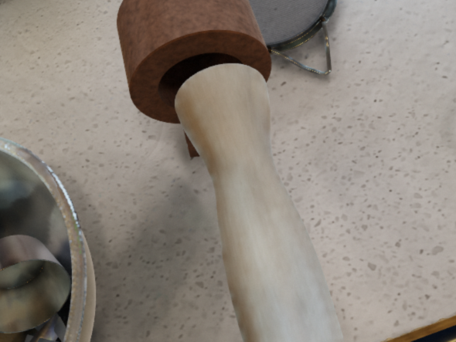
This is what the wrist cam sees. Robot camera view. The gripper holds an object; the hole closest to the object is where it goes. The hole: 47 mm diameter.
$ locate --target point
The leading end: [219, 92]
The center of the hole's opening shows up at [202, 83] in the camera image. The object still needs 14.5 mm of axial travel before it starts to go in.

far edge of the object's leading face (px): [226, 117]
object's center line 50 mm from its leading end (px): [245, 180]
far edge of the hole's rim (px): [210, 107]
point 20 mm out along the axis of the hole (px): [211, 115]
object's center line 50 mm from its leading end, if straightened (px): [247, 183]
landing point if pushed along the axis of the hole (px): [212, 70]

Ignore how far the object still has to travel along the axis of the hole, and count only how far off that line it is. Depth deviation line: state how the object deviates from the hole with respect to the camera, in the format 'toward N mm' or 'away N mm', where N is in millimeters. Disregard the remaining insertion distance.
toward 9 mm

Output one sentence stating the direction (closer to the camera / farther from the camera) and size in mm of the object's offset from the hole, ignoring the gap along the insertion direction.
The object is 9 mm closer to the camera.

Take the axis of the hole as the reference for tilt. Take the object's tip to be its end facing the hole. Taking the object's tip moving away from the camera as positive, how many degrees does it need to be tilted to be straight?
-4°

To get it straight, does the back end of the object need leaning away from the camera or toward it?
Away from the camera
